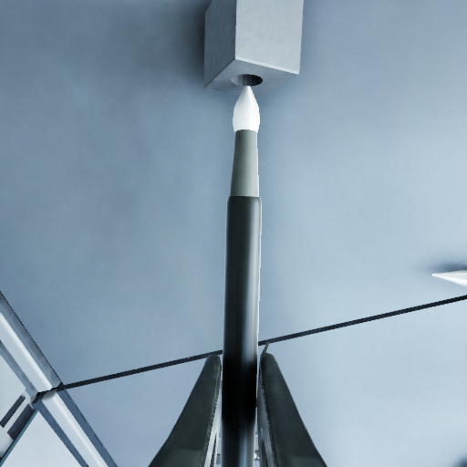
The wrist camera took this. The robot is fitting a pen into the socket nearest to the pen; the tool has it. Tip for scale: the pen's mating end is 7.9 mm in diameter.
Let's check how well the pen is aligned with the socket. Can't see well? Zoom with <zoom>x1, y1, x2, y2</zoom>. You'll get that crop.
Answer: <zoom>160, 50, 300, 190</zoom>
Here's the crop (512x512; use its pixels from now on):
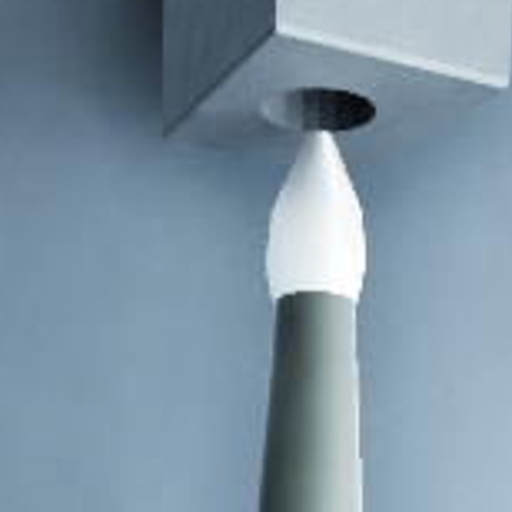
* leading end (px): [318, 136]
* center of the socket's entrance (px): [319, 111]
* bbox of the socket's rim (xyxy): [261, 88, 376, 132]
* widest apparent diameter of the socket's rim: 114 px
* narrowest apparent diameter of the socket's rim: 45 px
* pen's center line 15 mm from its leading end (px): [313, 327]
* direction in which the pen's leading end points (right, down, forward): [0.02, -1.00, -0.06]
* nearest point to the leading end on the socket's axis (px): [318, 137]
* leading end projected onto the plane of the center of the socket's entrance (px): [319, 110]
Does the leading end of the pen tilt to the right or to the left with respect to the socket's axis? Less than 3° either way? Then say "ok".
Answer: ok
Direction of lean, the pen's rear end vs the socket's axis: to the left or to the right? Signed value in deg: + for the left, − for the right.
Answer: -1
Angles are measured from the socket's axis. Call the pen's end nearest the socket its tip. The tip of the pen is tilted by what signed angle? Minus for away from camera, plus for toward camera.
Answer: -4°
